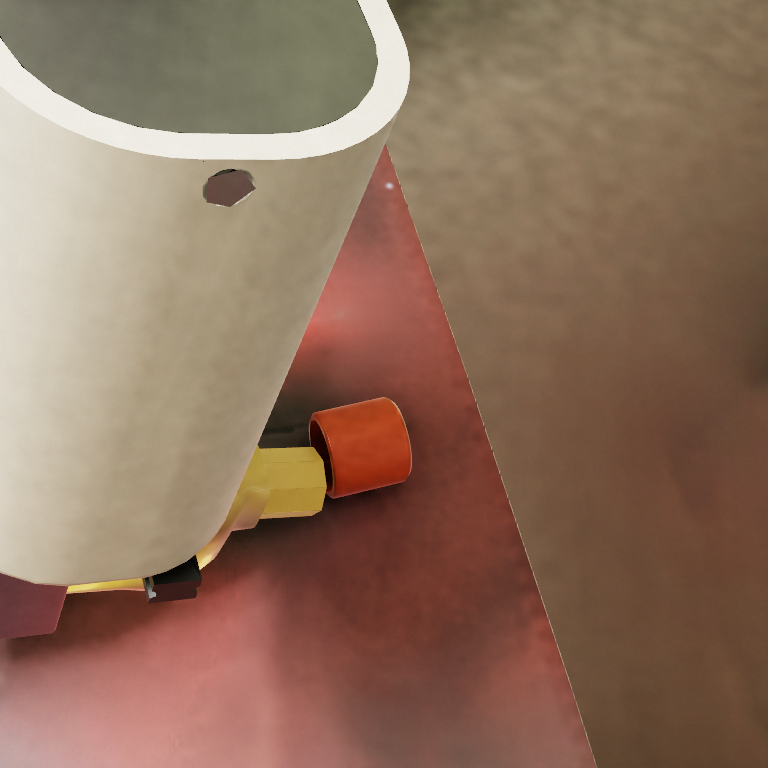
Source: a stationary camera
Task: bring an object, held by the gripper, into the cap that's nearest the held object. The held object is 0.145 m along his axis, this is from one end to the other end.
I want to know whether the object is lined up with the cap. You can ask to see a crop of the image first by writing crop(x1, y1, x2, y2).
crop(230, 390, 450, 610)
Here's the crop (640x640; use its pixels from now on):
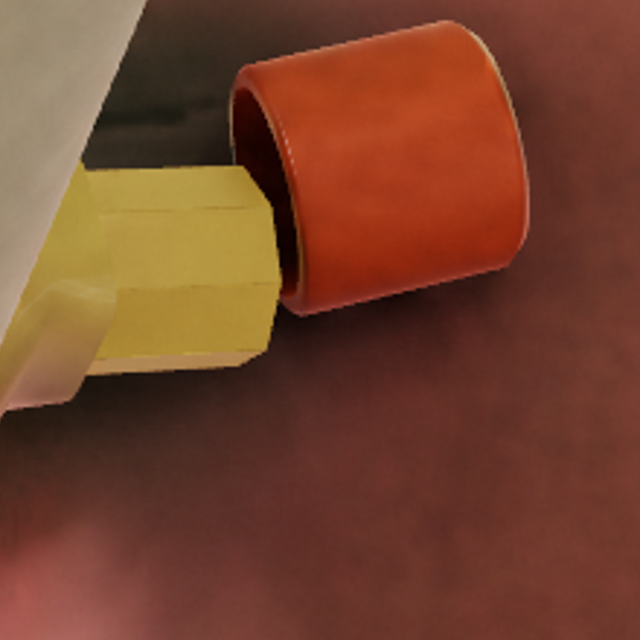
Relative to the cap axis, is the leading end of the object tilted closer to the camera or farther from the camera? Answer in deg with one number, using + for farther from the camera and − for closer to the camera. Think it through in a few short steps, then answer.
If it were straight, the object would be seen about 78° from end-on
It's seen about 66° from end-on
Its rear end leans 78 - 66 = 12° closer to the camera, so its leading end points farther from the camera
Answer: 12
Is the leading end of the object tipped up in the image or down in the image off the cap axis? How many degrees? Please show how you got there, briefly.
Leading end at x=239, y=266
10 mm back along its center line: x=121, y=271
If it were straight, that would be at x=117, y=295
The difference has a component of 22.5 px up in the image
At about 12.9 px/mm, that's 22.5 / 12.9 = 1.7 mm
Its rear end leans asin(1.7 / 10) = 10° that way, so its leading end points down in the image
Answer: down, 10 degrees
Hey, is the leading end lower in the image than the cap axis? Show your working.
Leading end at x=239, y=266, cap at x=265, y=193
Gap along the axis ≈ 4.1 mm
Pushed straight in, it lands at x=289, y=254
Its miss has a component of 64.9 px down in the image
Scale that way ≈ 12.66 px/mm
Offset = 64.9 / 12.66 = 5.1 mm
Answer: yes
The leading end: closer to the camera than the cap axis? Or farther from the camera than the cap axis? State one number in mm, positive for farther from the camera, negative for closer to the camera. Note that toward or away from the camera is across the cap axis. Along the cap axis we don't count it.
-3.4
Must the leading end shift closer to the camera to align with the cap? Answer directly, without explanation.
no
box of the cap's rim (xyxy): [232, 86, 299, 298]
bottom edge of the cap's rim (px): x=290, y=300
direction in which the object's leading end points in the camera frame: [0.89, -0.01, 0.45]
